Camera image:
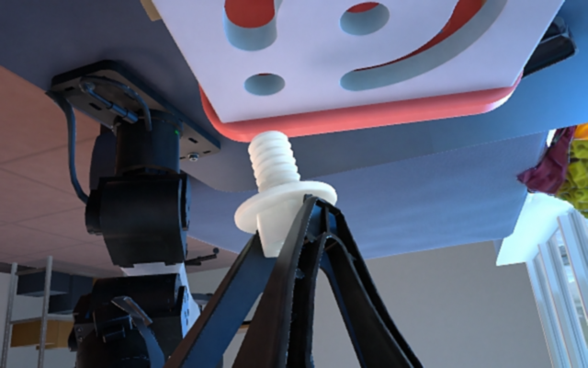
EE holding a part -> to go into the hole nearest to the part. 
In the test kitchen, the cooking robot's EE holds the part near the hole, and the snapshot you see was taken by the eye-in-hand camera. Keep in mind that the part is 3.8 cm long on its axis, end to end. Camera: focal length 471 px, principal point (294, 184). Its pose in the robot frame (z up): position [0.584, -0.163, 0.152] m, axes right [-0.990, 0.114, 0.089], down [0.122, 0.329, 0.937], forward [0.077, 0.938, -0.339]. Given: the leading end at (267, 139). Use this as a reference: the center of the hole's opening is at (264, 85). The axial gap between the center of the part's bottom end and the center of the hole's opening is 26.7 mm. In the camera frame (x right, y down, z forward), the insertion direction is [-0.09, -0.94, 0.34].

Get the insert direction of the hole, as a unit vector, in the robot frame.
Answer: [0.00, 0.00, -1.00]
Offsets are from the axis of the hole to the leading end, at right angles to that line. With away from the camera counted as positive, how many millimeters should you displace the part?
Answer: 8.9 mm
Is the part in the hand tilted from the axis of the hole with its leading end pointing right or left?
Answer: left
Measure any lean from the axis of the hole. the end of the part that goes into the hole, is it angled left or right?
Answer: left
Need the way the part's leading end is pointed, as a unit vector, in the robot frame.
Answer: [0.17, 0.07, -0.98]
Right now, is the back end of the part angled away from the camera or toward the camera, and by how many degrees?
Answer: Toward the camera, 5 degrees
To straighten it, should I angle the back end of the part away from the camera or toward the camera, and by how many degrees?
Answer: Away from the camera, 5 degrees
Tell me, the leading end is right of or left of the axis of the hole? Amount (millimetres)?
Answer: 0.5 mm left
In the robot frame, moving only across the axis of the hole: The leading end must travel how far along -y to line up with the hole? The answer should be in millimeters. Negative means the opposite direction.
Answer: -8.9
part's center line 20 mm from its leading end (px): (281, 191)
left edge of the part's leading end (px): (248, 143)
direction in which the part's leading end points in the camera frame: [-0.25, -0.88, 0.41]
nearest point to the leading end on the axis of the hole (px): (269, 150)
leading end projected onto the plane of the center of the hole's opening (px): (262, 71)
